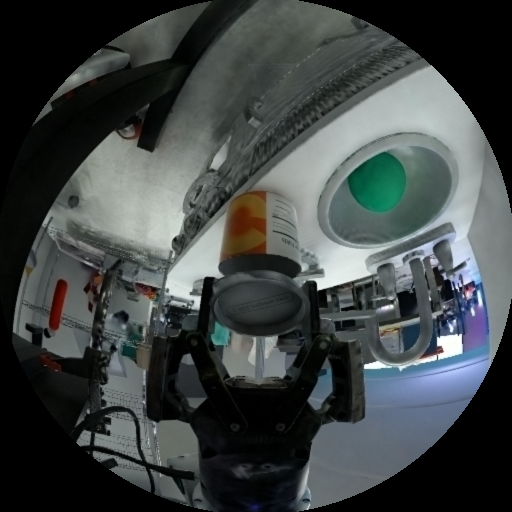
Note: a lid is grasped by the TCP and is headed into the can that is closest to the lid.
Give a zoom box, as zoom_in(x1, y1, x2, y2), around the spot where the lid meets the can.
zoom_in(180, 190, 350, 360)
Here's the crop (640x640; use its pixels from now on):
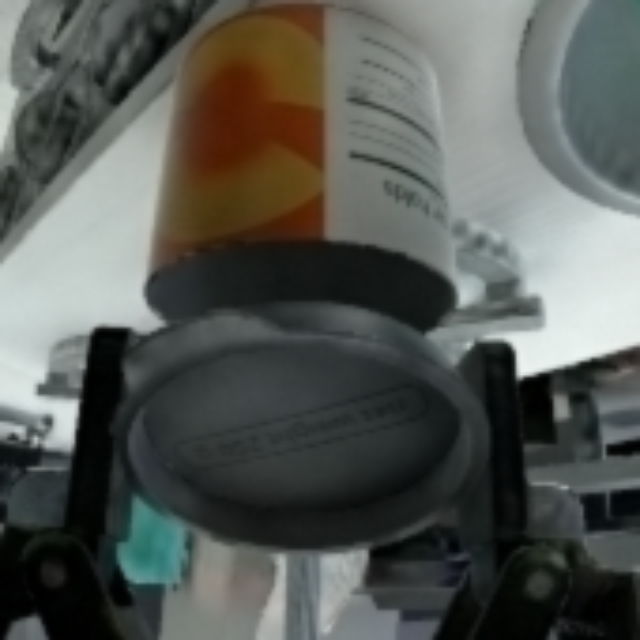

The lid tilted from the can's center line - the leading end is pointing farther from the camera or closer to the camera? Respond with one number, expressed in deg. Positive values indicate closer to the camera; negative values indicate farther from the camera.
-27

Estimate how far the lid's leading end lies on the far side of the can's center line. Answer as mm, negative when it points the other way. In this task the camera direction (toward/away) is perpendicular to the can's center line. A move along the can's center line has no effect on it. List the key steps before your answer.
Leading end at (301, 426), can at (300, 307)
Gap along the axis ≈ 26.4 mm
Pushed straight in, it lands at (303, 292)
Its miss has a component of 15.6 px closer to the camera
Scale that way ≈ 1.86 px/mm
Offset = 15.6 / 1.86 = 8.4 mm
=> -8.4

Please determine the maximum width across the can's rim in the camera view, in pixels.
300 px

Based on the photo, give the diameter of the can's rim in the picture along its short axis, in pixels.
113 px

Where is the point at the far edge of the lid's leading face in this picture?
(298, 511)

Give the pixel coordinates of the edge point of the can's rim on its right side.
(450, 309)

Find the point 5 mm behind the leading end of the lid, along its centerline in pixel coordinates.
(300, 448)

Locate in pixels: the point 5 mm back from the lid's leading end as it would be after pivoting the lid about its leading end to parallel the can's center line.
(300, 453)
